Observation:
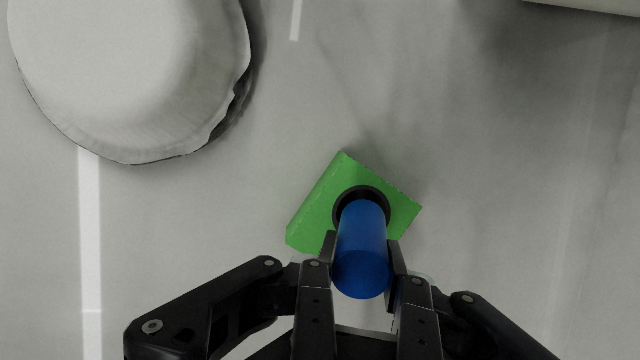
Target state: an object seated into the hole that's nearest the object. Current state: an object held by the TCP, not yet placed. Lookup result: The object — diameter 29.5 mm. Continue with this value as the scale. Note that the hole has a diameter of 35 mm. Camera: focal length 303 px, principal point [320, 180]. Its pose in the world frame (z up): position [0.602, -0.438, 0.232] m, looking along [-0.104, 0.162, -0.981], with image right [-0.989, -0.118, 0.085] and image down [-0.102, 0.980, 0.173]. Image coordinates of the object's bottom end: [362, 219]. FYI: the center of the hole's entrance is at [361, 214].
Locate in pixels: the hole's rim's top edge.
[362, 189]

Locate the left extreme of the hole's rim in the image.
[336, 214]

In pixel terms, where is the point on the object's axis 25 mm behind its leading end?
[361, 237]

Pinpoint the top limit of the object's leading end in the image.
[363, 198]

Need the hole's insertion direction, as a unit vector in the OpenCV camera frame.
[-0.09, -0.17, 0.98]

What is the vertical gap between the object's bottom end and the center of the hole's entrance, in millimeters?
4.3

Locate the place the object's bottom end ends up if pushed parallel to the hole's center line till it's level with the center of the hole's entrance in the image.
[361, 217]

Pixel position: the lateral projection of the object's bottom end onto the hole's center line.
[362, 216]

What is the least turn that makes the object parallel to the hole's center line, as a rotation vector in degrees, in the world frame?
[11, -13, 0]

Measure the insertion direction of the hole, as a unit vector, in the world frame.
[0.00, 0.00, -1.00]

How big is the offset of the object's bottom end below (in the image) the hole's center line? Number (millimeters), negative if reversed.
2.1

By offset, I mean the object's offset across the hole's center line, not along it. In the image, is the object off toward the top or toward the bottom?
Bottom

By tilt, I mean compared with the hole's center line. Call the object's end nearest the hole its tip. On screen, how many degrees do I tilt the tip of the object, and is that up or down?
9°, down

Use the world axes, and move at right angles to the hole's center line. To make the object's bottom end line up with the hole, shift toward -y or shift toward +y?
-y
